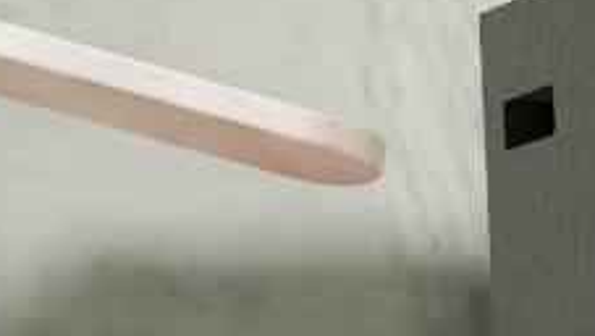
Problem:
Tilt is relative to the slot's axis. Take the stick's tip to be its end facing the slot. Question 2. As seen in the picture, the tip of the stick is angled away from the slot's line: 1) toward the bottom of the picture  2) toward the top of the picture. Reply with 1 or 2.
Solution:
1

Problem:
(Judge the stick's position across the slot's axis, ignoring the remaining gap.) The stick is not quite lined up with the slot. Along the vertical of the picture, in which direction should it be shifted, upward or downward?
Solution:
Upward

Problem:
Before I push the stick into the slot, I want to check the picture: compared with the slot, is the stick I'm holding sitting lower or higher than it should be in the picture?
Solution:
lower

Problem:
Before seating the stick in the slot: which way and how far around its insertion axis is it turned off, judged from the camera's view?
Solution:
counterclockwise 5°

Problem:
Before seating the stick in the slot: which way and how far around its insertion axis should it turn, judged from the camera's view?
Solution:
clockwise 5°

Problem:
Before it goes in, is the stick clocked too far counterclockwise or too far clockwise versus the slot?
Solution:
counterclockwise

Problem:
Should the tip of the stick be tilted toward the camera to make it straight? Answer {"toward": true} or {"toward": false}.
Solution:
{"toward": true}

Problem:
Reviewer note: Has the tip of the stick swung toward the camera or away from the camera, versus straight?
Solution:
The tip has swung 3° away from the camera.
